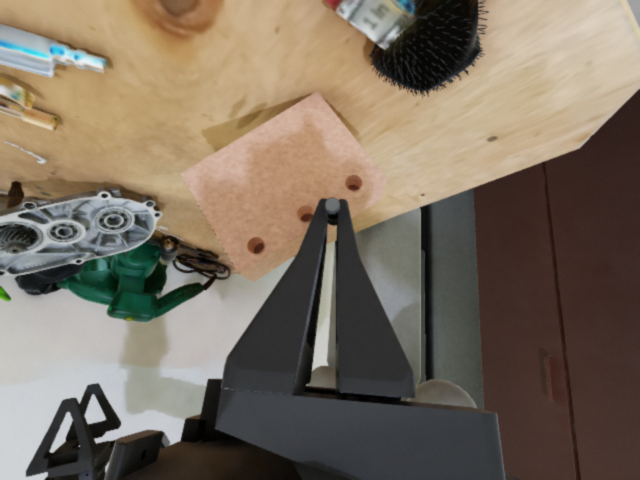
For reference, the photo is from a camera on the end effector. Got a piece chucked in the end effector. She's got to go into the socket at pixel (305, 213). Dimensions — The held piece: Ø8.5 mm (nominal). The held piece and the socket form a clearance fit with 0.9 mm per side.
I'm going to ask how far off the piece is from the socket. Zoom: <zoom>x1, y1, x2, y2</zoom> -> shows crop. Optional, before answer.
<zoom>270, 180, 400, 310</zoom>
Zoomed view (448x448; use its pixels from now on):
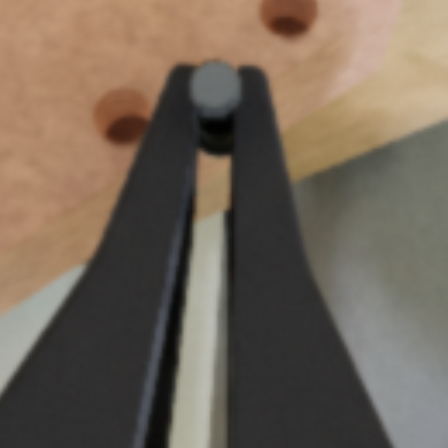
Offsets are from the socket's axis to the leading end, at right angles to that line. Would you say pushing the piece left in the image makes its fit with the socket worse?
No
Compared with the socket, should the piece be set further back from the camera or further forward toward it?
Further back
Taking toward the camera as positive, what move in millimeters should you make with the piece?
-14.5 mm
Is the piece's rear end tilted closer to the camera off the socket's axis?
Yes
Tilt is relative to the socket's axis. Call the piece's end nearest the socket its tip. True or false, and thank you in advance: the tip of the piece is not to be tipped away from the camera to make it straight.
True
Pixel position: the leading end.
[220, 130]
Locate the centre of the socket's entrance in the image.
[122, 115]
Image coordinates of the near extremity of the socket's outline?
[128, 143]
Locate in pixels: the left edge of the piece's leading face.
[192, 136]
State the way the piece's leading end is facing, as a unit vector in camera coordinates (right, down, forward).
[0.06, 0.06, 1.00]
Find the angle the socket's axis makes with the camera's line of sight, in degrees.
21°
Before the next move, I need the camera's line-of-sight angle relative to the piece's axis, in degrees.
7°
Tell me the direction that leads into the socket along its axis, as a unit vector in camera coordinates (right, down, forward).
[0.07, 0.26, 0.96]
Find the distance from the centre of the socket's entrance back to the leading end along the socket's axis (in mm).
23.6 mm
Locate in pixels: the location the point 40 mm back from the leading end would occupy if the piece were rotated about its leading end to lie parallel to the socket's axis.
[211, 17]
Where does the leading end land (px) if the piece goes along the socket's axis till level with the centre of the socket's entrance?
[223, 175]
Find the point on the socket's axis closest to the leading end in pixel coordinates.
[105, 63]
